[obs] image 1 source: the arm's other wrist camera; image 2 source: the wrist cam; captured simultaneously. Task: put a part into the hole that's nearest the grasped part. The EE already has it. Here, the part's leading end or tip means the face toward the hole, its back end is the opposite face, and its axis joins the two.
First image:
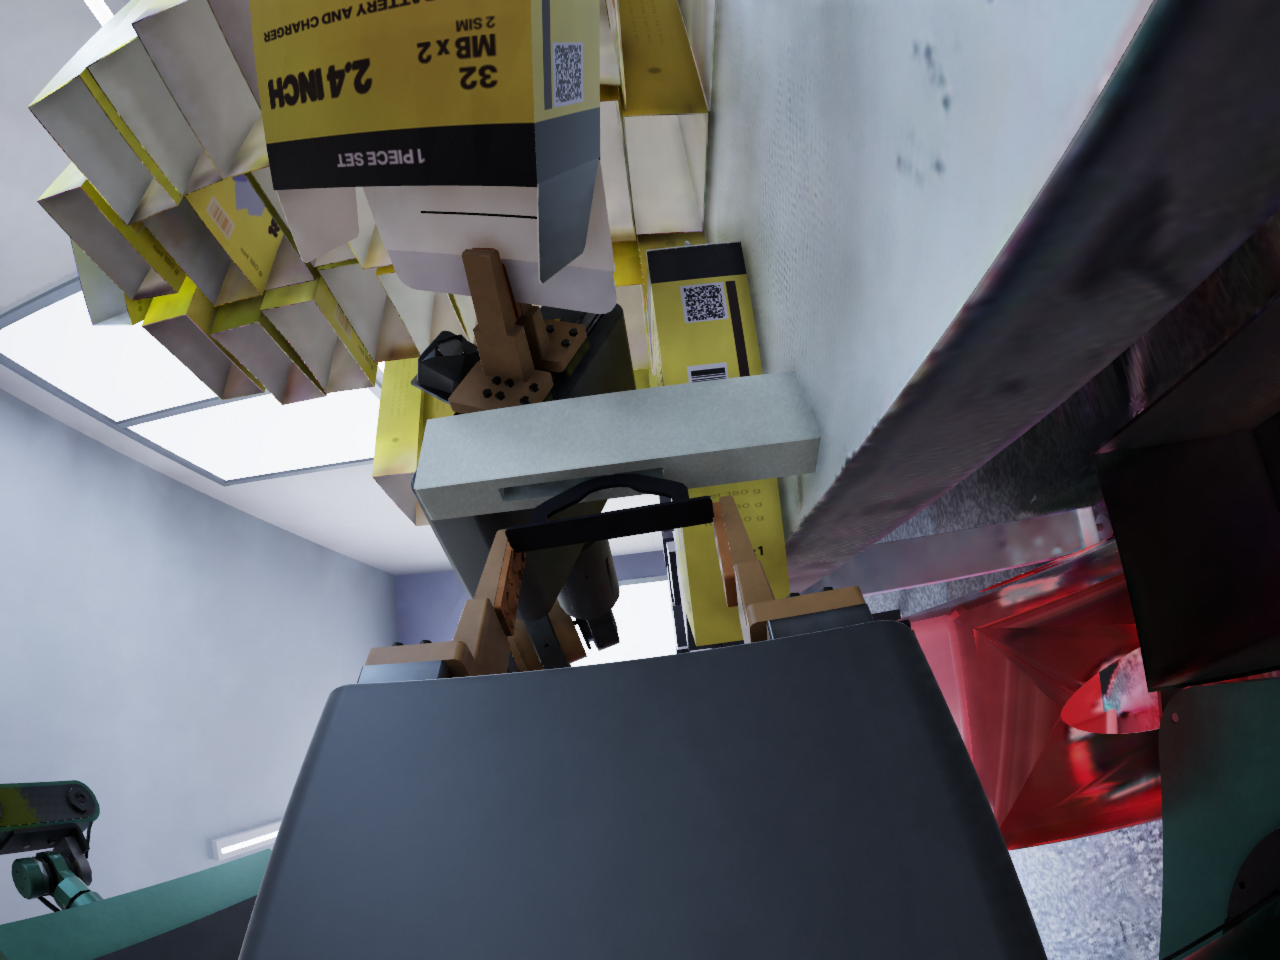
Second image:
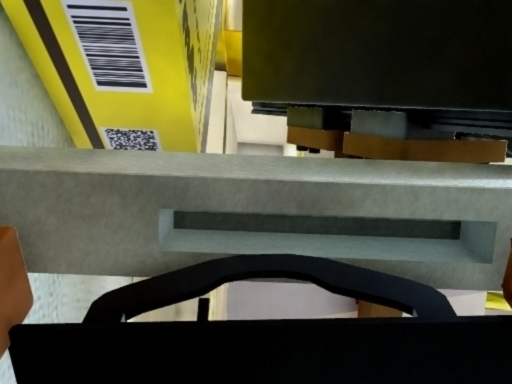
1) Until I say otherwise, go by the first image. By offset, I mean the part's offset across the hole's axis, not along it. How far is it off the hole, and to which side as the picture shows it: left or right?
9.3 mm to the right
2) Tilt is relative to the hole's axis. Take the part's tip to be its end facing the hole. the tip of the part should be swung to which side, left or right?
left
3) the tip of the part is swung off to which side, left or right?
right
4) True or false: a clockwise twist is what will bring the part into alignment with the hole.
True
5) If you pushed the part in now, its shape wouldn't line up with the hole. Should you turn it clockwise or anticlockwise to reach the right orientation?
Turn it clockwise.
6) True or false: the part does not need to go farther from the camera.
False
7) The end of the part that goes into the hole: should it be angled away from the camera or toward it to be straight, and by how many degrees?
Toward the camera, 12°
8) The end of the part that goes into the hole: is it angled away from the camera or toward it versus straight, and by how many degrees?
Away from the camera, 12°
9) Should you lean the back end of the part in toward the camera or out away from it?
away
